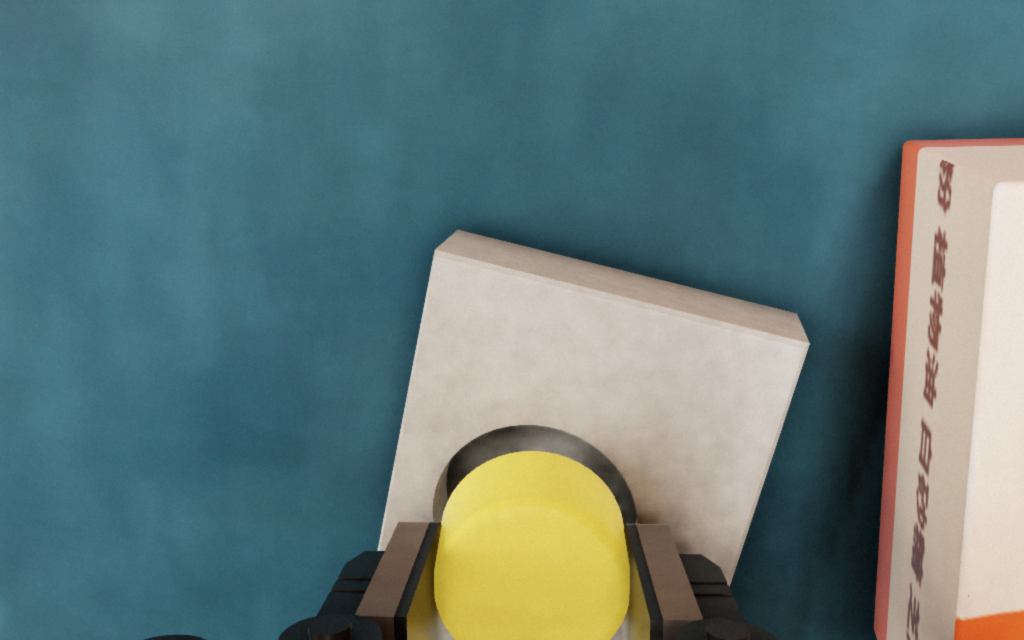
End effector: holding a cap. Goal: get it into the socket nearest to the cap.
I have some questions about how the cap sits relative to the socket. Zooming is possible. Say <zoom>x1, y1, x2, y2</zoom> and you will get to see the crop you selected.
<zoom>400, 240, 800, 640</zoom>
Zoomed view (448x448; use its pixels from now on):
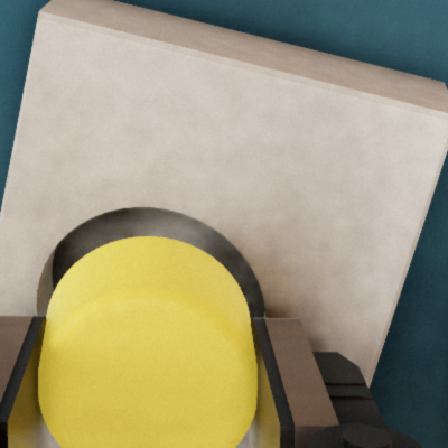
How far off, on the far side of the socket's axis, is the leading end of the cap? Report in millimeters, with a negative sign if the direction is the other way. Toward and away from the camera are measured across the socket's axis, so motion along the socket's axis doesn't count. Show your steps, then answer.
Leading end at [148, 329], socket at [149, 314]
Gap along the axis ≈ 3.4 mm
Pushed straight in, it lands at [151, 318]
Its miss has a component of 3.2 px away from the camera
Scale that way ≈ 5.75 px/mm
Offset = 3.2 / 5.75 = 0.6 mm
=> 0.6
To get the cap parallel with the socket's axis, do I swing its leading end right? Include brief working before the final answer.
Leading end at [148, 329]
10 mm back along its center line: [147, 364]
If it were straight, that would be at [137, 364]
The difference has a component of 9.6 px right
At about 7.06 px/mm, that's 9.6 / 7.06 = 1.4 mm
Its rear end leans asin(1.4 / 10) = 8° that way, so its leading end points left
=> Yes
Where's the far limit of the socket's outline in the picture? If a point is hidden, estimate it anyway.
[121, 410]
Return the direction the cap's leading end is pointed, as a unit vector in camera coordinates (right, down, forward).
[0.02, -0.29, 0.96]
